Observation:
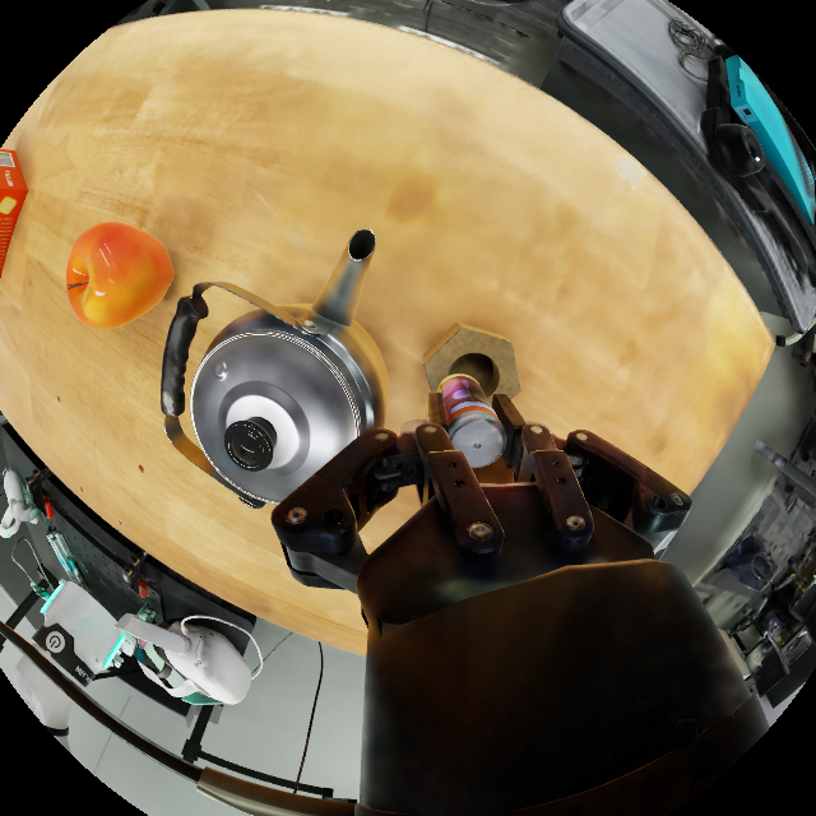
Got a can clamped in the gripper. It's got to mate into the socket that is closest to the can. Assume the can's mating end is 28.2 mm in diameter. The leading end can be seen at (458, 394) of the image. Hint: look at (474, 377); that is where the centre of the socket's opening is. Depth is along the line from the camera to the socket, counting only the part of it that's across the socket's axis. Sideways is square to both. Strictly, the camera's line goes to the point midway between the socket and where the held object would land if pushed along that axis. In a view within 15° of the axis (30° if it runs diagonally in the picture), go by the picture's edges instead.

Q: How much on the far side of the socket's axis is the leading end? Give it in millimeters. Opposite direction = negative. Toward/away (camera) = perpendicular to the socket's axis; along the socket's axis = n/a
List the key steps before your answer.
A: Leading end at (458, 394), socket at (474, 377)
Gap along the axis ≈ 2.1 mm
Pushed straight in, it lands at (458, 393)
Its miss has a component of 7.2 px further from the camera
Scale that way ≈ 1.61 px/mm
Offset = 7.2 / 1.61 = 4.5 mm
Answer: 4.5
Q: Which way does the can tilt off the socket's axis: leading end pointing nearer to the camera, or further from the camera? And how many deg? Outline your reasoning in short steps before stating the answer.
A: Leading end at (458, 394)
50 mm back along its center line: (471, 439)
If it were straight, that would be at (471, 430)
The difference has a component of 8.7 px further from the camera
At about 1.98 px/mm, that's 8.7 / 1.98 = 4.4 mm
Its tail end leans asin(4.4 / 50) = 5° that way, so its leading end points nearer to the camera
Answer: Nearer, 5 degrees
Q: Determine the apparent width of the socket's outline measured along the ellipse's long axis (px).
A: 52 px
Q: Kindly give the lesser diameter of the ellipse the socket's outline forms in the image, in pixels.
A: 49 px
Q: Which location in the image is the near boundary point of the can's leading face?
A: (448, 374)
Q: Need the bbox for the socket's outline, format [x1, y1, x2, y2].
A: [448, 353, 499, 401]
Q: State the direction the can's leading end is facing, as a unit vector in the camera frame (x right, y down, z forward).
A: [0.02, -0.44, 0.90]
